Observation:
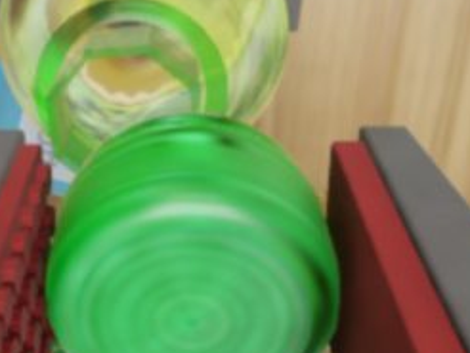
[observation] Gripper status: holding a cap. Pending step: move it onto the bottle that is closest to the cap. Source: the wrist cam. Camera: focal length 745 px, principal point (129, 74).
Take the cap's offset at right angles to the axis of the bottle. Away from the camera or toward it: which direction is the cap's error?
Away from the camera.
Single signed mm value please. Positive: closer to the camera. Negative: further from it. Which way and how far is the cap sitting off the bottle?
-2.1
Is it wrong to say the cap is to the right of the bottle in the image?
No
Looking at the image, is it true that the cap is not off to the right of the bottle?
No
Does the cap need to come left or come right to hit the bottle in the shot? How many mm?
Left, 9.4 mm
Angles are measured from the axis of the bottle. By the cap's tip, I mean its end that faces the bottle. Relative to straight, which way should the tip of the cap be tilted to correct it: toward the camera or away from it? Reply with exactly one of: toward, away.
away
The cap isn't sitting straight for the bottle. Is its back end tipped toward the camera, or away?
Away
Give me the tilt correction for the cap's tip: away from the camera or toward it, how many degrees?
Away from the camera, 10°
